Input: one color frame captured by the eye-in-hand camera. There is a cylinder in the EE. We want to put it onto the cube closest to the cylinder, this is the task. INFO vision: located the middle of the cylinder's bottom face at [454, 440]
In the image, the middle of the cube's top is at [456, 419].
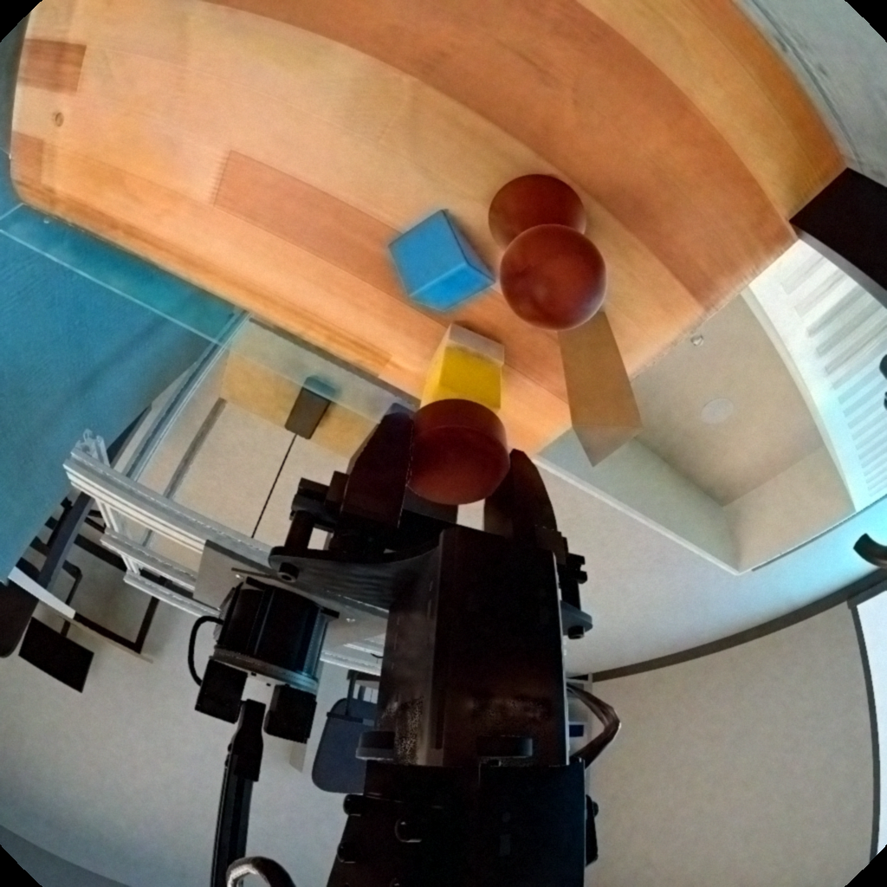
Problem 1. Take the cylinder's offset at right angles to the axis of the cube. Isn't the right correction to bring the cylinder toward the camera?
No

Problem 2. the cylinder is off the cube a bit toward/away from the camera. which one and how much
toward, 4.7 mm

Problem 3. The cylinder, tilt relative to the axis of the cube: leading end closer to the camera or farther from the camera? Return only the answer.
Farther

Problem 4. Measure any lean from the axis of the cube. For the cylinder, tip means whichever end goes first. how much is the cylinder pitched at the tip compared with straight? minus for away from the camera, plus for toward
-8°

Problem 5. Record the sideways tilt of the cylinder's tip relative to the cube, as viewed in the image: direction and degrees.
Left, 3°

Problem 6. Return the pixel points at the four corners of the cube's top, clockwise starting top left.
[438, 384], [502, 409], [472, 448], [414, 428]

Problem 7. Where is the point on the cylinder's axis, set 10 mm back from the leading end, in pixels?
[454, 457]

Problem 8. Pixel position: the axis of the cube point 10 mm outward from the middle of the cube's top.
[454, 436]

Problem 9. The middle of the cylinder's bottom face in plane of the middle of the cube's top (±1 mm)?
No

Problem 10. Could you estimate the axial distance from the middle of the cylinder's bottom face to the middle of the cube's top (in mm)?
16.3

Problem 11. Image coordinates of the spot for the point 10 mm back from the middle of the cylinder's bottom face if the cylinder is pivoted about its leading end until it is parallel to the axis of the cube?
[452, 460]

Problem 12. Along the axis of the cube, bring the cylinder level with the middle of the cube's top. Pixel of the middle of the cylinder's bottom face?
[458, 411]
